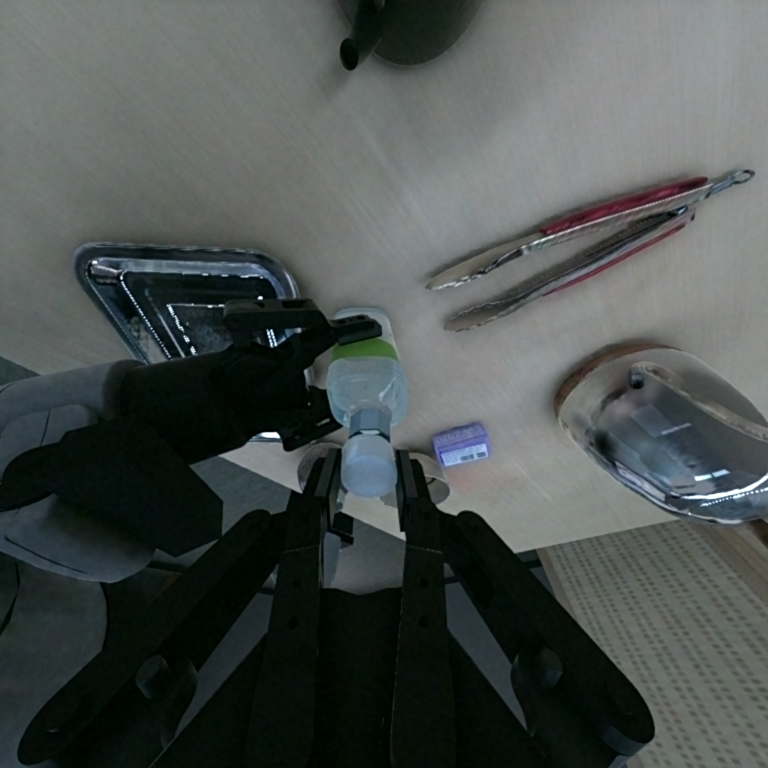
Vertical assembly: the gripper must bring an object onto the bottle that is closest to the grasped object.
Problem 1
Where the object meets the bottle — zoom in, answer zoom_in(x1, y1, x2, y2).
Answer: zoom_in(310, 420, 410, 520)
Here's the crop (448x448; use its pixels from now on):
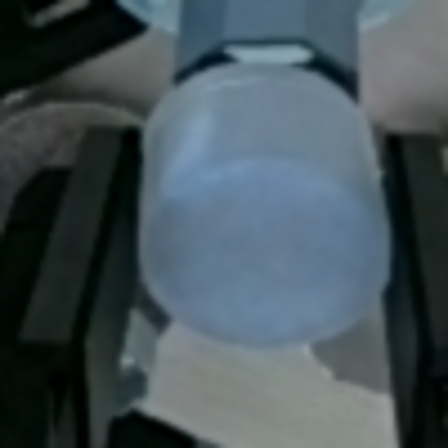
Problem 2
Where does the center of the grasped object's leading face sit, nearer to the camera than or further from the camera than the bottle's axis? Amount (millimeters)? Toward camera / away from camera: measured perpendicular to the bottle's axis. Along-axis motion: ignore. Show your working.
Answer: Leading end at (258, 153), bottle at (266, 99)
Gap along the axis ≈ 5.7 mm
Pushed straight on, it lands at (260, 119)
Its miss has a component of 20.2 px further from the camera
Scale that way ≈ 4.28 px/mm
Offset = 20.2 / 4.28 = 4.7 mm
=> further, 4.7 mm
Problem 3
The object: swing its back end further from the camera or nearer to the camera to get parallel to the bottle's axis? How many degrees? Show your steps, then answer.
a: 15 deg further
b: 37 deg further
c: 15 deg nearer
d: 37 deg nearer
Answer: If it were straight, the object would be seen about 56° from end-on
It's seen about 41° from end-on
Its back end leans 56 - 41 = 15° nearer to the camera, so its leading end points further from the camera
=> a
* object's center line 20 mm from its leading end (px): (252, 266)
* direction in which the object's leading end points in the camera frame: [-0.02, -0.43, 0.90]
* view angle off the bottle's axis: 54 deg
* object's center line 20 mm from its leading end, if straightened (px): (252, 292)
